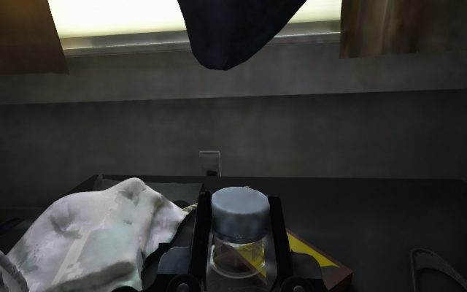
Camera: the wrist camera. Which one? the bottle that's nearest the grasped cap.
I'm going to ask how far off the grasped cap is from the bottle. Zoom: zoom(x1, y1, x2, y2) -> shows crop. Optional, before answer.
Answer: zoom(190, 170, 290, 270)
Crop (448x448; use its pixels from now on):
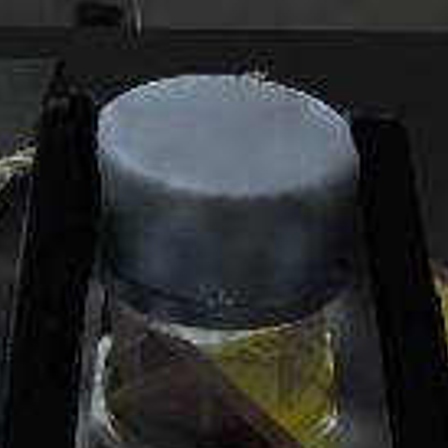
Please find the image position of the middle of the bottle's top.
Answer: [215, 273]
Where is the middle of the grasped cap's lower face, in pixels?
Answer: [217, 248]
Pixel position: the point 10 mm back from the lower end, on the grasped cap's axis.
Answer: [224, 164]
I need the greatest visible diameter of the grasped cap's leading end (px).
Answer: 270
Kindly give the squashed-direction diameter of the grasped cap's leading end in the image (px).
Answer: 152
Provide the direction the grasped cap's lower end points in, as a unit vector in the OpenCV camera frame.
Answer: [-0.06, 0.96, 0.28]
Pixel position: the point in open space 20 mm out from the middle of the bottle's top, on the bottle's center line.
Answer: [207, 104]
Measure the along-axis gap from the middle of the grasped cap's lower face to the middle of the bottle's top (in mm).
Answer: 2.1
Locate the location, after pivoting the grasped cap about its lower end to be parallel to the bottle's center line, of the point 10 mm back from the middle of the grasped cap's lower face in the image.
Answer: [214, 165]
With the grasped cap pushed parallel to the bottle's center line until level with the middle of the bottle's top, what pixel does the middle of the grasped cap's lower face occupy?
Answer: [218, 265]
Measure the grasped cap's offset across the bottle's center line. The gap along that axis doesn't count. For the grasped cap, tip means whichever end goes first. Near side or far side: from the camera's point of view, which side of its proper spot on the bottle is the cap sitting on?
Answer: Far side
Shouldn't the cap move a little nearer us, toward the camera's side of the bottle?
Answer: Yes
